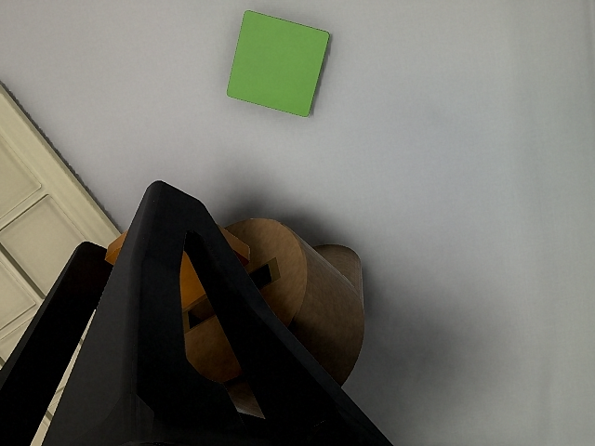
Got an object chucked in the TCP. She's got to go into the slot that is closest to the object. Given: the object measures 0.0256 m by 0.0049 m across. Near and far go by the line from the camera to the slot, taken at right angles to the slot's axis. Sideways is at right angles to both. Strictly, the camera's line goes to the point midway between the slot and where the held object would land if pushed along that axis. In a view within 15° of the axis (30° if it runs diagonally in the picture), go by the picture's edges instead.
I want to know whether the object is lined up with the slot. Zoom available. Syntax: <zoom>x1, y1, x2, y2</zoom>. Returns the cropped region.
<zoom>140, 230, 290, 380</zoom>
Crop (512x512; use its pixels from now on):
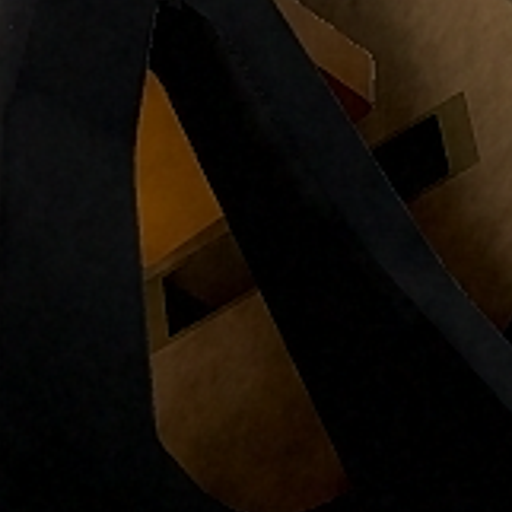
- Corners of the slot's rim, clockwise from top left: [162, 277], [436, 112], [449, 172], [168, 338]
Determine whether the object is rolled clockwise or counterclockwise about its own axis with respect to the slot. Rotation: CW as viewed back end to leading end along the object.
Clockwise
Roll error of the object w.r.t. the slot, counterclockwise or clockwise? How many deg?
Clockwise, 4°
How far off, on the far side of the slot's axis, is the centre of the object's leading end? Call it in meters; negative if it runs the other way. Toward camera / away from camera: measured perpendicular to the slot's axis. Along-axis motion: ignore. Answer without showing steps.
0.0043
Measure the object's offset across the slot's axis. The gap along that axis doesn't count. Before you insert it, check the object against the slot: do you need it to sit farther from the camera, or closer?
Closer
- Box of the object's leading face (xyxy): [143, 61, 380, 272]
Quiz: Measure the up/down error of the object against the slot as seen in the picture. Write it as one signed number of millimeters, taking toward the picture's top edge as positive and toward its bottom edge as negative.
+1.8 mm
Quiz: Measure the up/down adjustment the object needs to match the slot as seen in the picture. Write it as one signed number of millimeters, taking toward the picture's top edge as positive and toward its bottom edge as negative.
-1.8 mm
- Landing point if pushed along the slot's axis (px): [283, 185]
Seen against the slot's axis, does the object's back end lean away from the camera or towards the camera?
Away
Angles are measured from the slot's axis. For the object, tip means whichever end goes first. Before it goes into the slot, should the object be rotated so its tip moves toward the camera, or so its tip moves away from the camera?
It should be rotated so its tip moves away from the camera.
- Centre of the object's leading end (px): [259, 168]
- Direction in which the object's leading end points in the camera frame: [0.67, 0.53, 0.51]
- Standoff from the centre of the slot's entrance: 0.0029 m
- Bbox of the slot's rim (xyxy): [162, 112, 449, 338]
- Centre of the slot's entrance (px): [301, 226]
